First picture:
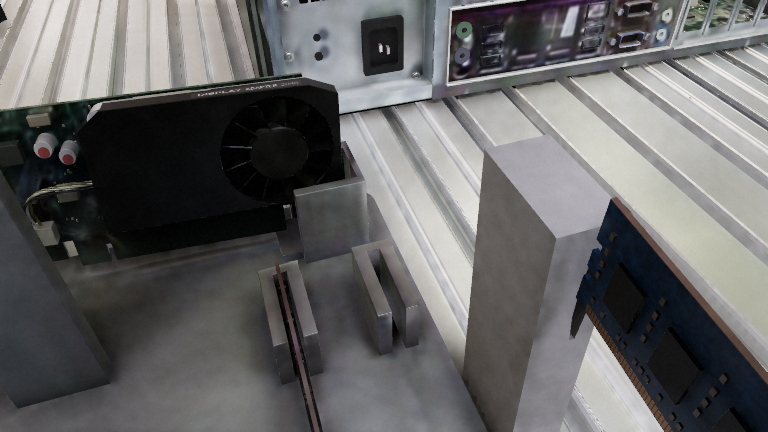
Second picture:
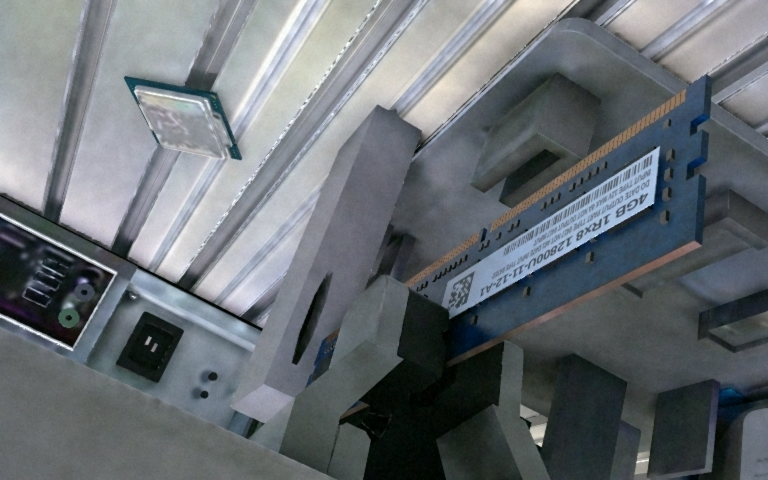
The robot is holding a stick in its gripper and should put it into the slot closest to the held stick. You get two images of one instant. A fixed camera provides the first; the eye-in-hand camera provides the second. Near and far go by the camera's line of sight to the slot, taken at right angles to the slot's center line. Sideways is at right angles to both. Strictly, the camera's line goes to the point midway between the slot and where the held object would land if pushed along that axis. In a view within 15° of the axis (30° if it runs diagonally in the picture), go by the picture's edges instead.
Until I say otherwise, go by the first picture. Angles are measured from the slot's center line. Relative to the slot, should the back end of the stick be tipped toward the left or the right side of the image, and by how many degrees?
Toward the right side, 3 degrees

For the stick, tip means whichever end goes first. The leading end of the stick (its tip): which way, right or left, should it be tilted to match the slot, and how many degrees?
Left, 3°

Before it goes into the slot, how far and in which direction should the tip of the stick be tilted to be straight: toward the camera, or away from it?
2° away from the camera

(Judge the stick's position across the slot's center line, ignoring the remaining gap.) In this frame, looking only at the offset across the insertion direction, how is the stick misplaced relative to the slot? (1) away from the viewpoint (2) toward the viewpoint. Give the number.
2
